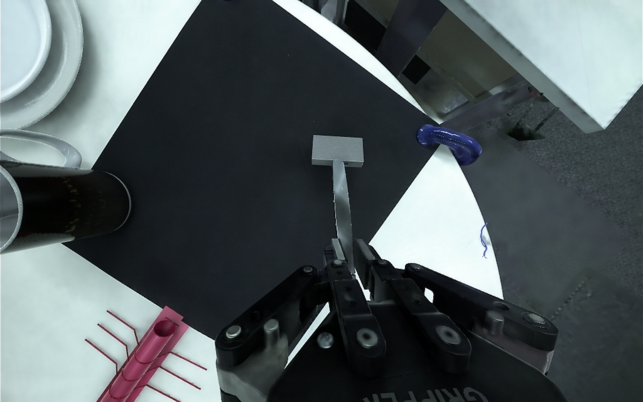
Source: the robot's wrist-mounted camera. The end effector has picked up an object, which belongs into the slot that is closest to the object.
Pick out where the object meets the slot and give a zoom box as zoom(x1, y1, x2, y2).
zoom(290, 100, 390, 200)
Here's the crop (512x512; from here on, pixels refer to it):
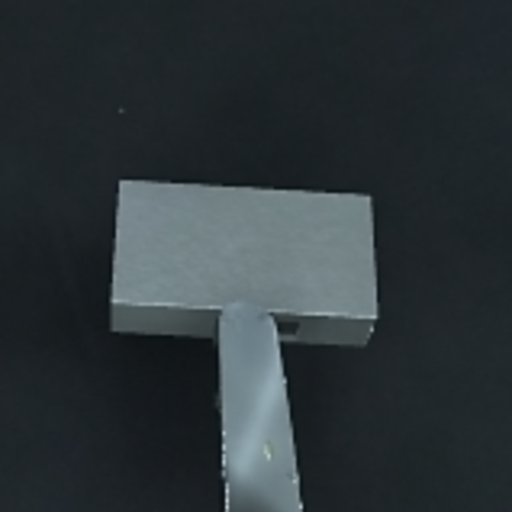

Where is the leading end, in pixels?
(243, 307)

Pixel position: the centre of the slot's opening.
(263, 326)

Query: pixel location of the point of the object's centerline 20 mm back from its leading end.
(250, 389)

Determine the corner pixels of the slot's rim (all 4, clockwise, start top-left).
(229, 318), (299, 322), (296, 334), (226, 330)

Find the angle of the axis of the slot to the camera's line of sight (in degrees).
55

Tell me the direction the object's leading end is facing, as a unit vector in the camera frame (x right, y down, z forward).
[-0.04, -0.90, 0.43]

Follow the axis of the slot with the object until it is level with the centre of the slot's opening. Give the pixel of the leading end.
(243, 298)

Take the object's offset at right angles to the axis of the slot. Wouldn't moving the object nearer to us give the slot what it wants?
No

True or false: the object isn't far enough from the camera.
True

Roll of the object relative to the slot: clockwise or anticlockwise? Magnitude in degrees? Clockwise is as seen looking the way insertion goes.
14° clockwise

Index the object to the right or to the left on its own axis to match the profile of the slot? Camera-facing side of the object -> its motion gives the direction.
left

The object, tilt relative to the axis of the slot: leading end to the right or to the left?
left

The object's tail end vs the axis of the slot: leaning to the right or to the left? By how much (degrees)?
5° right
